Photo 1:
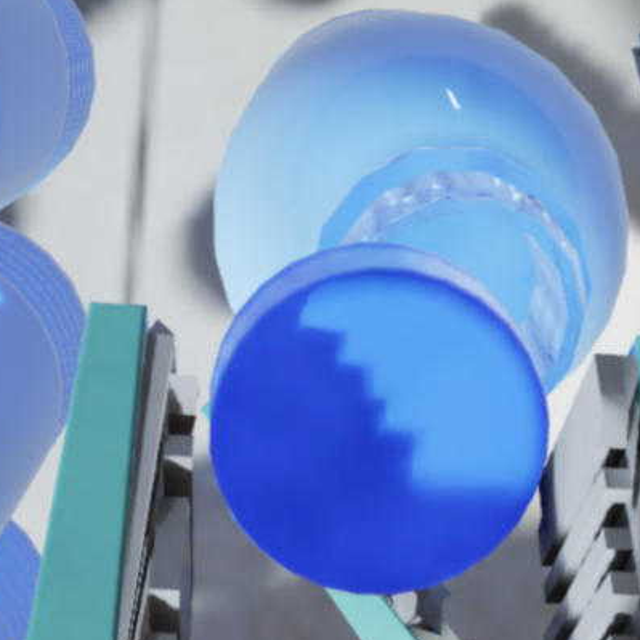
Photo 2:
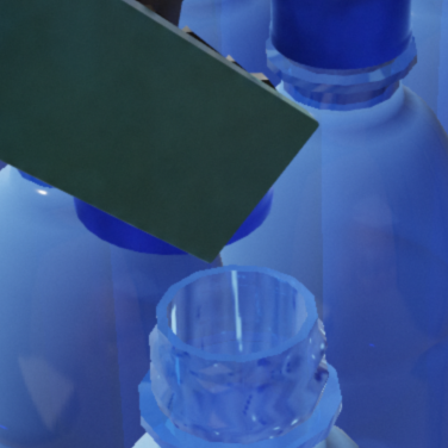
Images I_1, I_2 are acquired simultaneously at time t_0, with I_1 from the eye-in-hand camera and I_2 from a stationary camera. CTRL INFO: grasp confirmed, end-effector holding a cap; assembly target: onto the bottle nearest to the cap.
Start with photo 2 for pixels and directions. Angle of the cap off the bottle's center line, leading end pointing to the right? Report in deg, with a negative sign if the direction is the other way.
-1
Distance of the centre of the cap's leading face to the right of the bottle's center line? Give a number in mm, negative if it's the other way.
-8.5
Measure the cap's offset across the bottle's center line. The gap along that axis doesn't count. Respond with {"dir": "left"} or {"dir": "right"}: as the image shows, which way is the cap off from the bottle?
{"dir": "left"}
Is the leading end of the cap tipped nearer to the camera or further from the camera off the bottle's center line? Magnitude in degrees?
Further, 1°
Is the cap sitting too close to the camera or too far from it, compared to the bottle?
Too far
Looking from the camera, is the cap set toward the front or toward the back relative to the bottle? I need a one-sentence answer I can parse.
It is set toward the back.
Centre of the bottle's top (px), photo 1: (465, 316)
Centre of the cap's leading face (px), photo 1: (374, 401)
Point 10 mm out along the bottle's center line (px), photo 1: (475, 337)
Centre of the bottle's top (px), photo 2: (237, 311)
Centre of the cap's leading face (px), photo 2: (174, 197)
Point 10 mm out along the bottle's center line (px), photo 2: (235, 256)
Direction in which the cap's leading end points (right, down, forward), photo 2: [-0.02, 0.81, 0.59]
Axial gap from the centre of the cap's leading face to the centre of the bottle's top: 16.5 mm
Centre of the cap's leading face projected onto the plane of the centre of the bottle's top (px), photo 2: (179, 288)
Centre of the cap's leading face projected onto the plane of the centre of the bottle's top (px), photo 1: (367, 359)
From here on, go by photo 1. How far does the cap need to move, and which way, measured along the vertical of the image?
4.2 mm toward the top
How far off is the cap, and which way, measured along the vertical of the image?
4.2 mm toward the bottom
